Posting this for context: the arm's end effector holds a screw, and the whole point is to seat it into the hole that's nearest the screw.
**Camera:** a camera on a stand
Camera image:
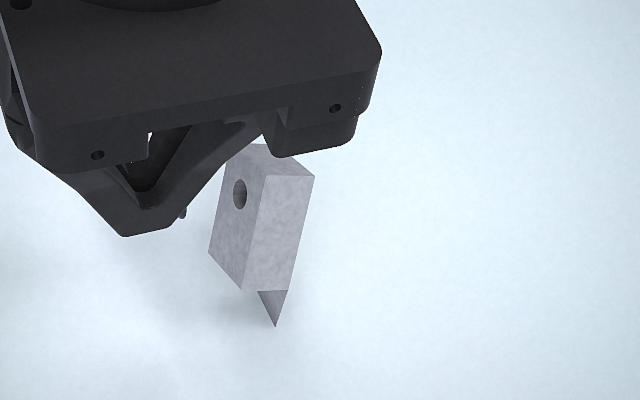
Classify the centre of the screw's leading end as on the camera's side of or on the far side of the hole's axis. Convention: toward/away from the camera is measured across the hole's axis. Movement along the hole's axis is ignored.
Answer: Far side
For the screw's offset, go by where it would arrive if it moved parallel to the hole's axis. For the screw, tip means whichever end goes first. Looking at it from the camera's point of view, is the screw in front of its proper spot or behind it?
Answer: behind
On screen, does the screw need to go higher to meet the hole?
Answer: Yes
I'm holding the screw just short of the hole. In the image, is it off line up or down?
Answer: down
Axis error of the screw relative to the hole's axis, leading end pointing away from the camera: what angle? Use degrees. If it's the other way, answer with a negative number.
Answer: -3
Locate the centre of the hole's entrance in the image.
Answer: (239, 194)
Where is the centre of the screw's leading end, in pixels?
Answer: (181, 206)
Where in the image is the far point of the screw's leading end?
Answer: (177, 205)
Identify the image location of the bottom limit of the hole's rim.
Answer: (239, 209)
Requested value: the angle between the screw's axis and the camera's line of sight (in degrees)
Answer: 69
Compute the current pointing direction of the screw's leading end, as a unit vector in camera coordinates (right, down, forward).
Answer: [0.88, -0.08, 0.47]
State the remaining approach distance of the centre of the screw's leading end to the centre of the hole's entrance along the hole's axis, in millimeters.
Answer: 17 mm
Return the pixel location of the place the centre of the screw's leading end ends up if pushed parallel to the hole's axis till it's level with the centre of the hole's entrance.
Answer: (235, 206)
